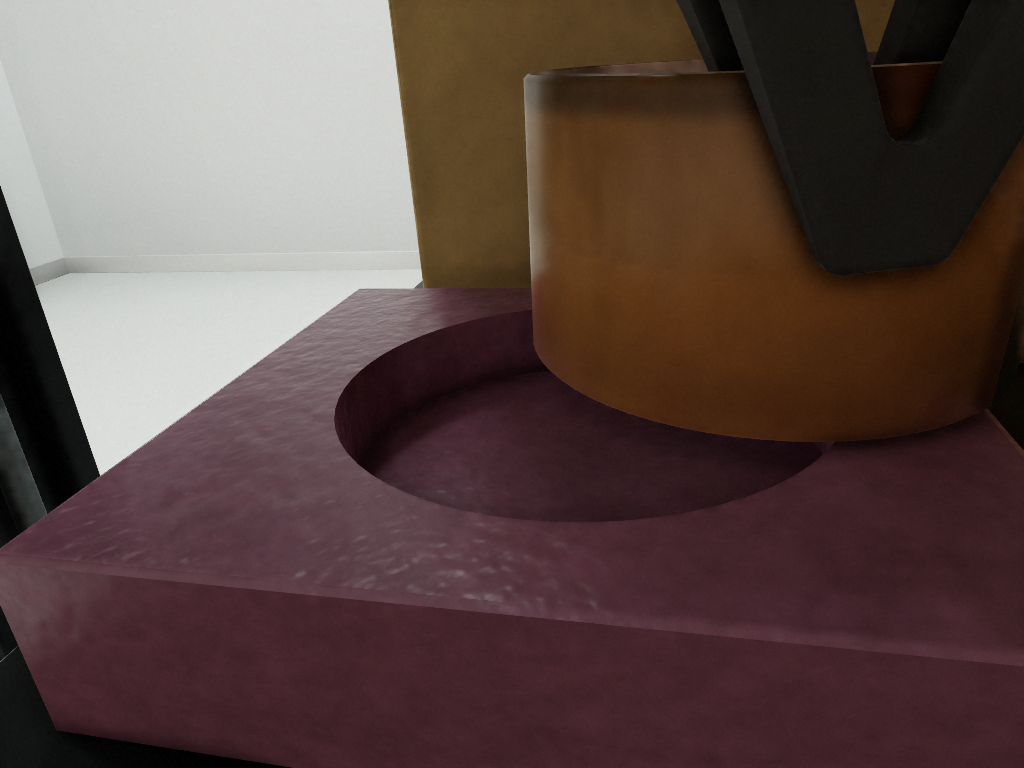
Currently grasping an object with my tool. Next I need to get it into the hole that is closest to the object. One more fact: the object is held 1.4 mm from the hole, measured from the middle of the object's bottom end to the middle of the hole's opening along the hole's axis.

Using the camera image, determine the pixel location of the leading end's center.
[752, 335]
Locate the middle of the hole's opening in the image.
[580, 380]
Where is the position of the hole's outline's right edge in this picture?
[841, 387]
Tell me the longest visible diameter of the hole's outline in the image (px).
510 px
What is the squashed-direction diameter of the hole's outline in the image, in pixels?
216 px
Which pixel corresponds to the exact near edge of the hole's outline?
[539, 521]
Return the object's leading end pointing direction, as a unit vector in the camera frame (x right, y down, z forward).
[0.05, 0.91, 0.42]
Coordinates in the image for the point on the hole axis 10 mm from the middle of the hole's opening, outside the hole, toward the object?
[579, 326]
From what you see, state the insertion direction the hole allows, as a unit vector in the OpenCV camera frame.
[0.07, 0.91, 0.40]
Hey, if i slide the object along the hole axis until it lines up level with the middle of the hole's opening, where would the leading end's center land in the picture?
[752, 341]
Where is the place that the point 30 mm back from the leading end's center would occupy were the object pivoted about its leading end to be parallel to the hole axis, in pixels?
[764, 172]
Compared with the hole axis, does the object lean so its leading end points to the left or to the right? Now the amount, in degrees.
left, 1°
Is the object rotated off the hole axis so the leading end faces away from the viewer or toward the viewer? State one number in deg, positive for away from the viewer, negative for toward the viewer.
1
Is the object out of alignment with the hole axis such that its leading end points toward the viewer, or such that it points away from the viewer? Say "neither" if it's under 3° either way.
neither
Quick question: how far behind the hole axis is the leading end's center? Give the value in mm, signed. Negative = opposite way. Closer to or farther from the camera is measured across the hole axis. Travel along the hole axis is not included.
20.2
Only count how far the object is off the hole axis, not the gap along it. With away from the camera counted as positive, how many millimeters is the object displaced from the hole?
20.2 mm
